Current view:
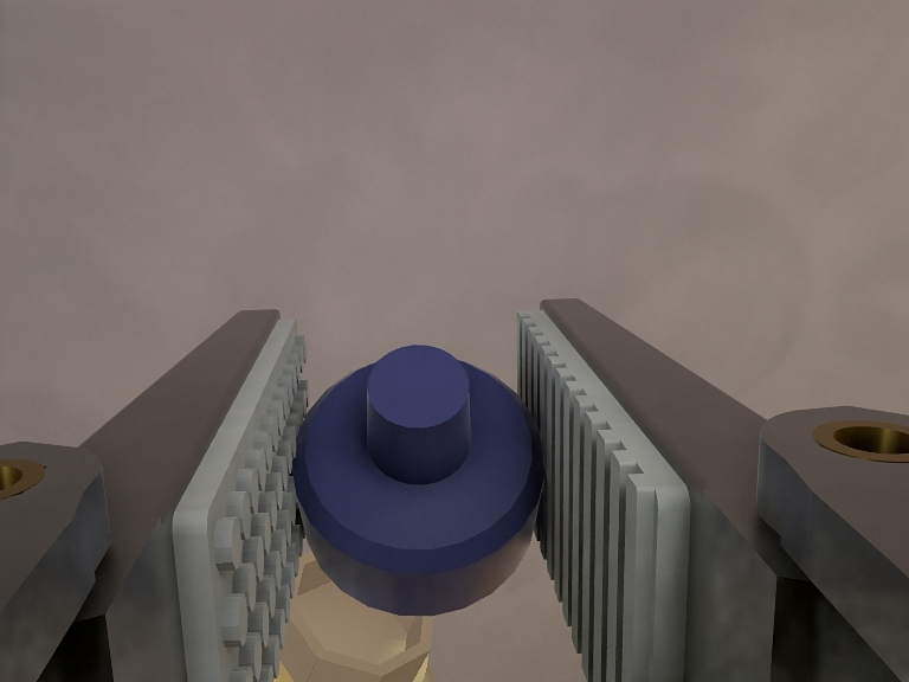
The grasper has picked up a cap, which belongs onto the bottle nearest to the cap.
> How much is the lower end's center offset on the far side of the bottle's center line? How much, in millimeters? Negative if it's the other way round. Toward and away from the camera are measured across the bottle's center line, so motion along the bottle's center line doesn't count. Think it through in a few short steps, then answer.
Lower end at (420,503), bottle at (362,603)
Gap along the axis ≈ 20.3 mm
Pushed straight on, it lands at (364,620)
Its miss has a component of 14.9 px nearer to the camera
Scale that way ≈ 6.57 px/mm
Offset = 14.9 / 6.57 = 2.3 mm
So: -2.3

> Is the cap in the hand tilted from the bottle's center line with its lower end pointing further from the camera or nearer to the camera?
further

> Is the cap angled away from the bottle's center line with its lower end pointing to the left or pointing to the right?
right

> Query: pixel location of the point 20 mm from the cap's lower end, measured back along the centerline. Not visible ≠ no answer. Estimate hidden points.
(418,397)

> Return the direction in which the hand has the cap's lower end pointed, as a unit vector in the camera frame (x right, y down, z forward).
[-0.02, 0.62, 0.79]
